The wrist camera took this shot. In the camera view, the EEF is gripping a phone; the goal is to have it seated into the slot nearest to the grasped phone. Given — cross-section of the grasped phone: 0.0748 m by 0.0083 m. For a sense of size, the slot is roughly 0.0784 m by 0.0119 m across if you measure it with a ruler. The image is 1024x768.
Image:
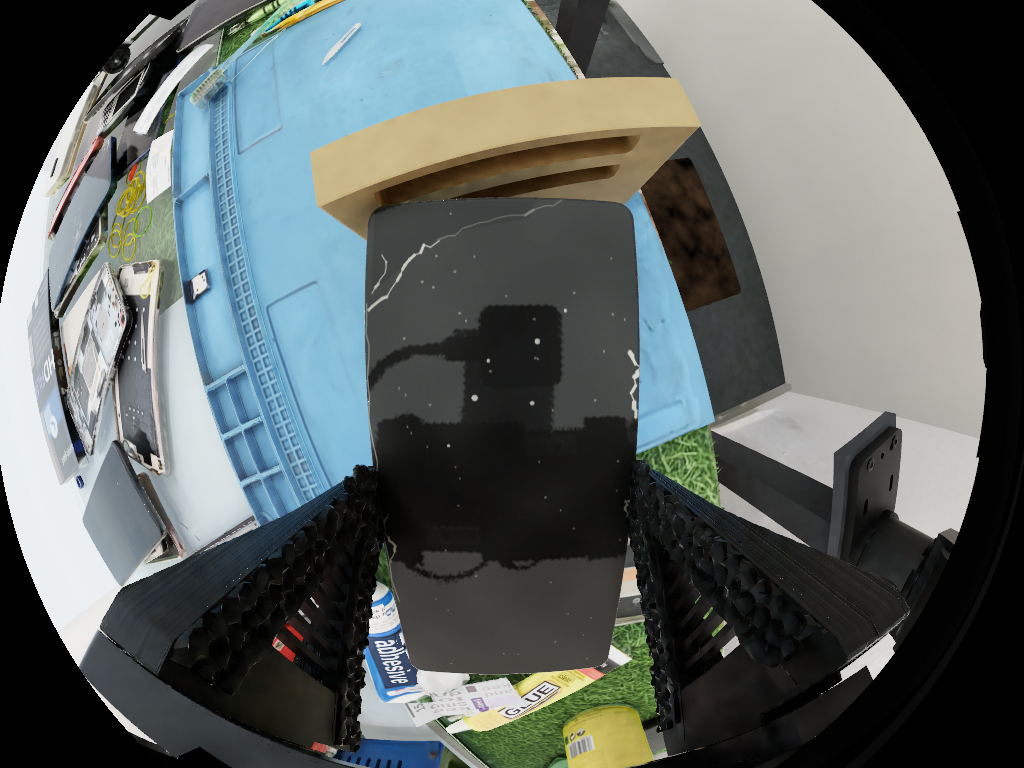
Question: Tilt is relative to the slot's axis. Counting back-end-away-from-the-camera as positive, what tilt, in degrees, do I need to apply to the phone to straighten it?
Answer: 3.4 degrees
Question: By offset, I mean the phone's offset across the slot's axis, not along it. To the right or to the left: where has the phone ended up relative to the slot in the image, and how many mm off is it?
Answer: To the left, 6 mm
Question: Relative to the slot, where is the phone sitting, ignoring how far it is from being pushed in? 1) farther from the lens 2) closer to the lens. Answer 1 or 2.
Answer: 1
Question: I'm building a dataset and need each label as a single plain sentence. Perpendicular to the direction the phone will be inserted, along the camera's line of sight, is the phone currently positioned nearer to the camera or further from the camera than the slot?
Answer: It is positioned further from the camera.
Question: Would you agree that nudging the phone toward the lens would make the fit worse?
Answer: No
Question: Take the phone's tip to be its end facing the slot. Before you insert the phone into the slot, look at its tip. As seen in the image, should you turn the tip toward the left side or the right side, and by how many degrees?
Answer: The left side, 14.4 degrees
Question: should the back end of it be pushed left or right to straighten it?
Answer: right
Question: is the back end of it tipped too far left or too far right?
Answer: left
